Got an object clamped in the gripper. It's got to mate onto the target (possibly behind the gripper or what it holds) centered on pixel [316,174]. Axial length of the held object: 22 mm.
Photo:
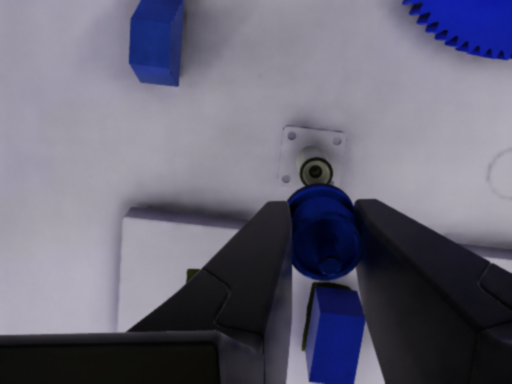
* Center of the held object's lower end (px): (318, 215)
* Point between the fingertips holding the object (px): (312, 226)
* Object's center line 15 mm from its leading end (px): (326, 247)
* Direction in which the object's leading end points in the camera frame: [0.01, -0.33, 0.94]
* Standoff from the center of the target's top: 30.4 mm
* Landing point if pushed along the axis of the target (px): (307, 176)
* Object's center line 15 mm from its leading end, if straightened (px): (325, 243)
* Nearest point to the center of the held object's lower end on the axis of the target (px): (329, 212)
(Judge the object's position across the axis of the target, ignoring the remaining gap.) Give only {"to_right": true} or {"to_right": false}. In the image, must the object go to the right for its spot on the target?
{"to_right": true}
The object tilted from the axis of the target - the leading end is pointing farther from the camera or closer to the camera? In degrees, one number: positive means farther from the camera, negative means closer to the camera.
-3
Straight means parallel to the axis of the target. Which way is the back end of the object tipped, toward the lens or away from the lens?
Away from the lens
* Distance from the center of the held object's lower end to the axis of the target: 2.4 mm
